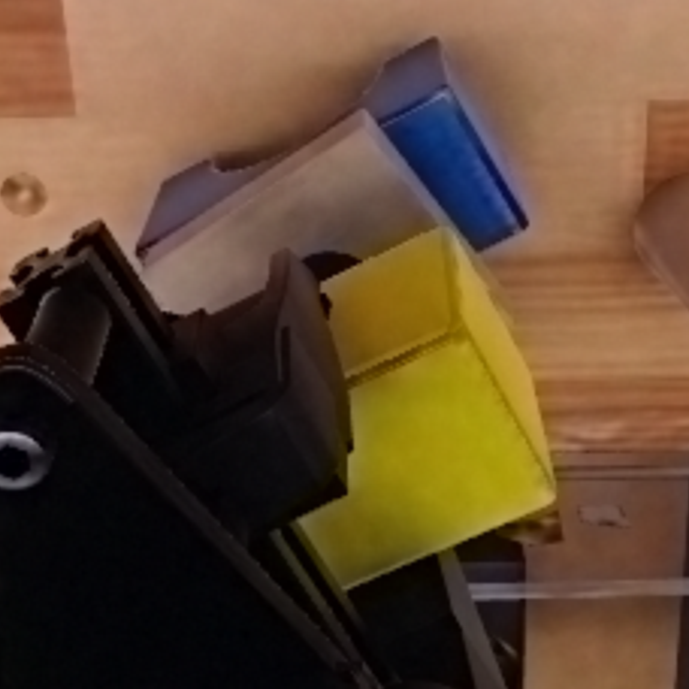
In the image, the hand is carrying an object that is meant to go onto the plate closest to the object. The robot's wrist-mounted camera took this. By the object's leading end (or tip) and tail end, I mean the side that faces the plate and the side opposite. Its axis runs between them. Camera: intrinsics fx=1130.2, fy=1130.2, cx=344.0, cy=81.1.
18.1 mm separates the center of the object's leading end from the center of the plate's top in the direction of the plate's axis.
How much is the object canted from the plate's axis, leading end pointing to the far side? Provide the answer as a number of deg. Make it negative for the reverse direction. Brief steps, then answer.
Leading end at [306, 382]
10 mm back along its center line: [302, 422]
If it were straight, that would be at [302, 424]
The difference has a component of 1.5 px to the near side
At about 6.05 px/mm, that's 1.5 / 6.05 = 0.2 mm
Its tail end leans asin(0.2 / 10) = 1° that way, so its leading end points to the far side
So: 1
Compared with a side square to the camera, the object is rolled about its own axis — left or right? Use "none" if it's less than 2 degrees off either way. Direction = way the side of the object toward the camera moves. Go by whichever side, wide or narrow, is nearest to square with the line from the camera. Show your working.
Across its leading end, its midline runs from [131, 462] to [491, 298]
Square to the camera, that would run from [101, 365] to [510, 400]
So it's rolled about 33° left
So: Left
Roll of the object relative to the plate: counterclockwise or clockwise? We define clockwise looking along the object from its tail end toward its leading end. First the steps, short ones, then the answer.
Across its leading end, its midline runs from [131, 462] to [491, 298]
Matched to the plate, that would run from [147, 482] to [476, 275]
So it's rolled about 8° clockwise
So: Clockwise
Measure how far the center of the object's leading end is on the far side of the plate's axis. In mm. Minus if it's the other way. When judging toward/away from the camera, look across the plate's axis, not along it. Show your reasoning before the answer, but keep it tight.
Leading end at [306, 382], plate at [327, 301]
Gap along the axis ≈ 18.1 mm
Pushed straight on, it lands at [311, 318]
Its miss has a component of 18.2 px to the far side
Scale that way ≈ 5.4 px/mm
Offset = 18.2 / 5.4 = 3.4 mm
So: 3.4
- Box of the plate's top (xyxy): [133, 122, 520, 461]
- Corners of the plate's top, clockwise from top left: [133, 276], [363, 122], [520, 326], [295, 461]
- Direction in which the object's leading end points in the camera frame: [0.02, -0.30, 0.95]
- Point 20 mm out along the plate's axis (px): [323, 371]
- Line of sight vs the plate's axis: 30 degrees
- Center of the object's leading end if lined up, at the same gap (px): [324, 364]
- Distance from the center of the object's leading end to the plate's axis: 4.2 mm
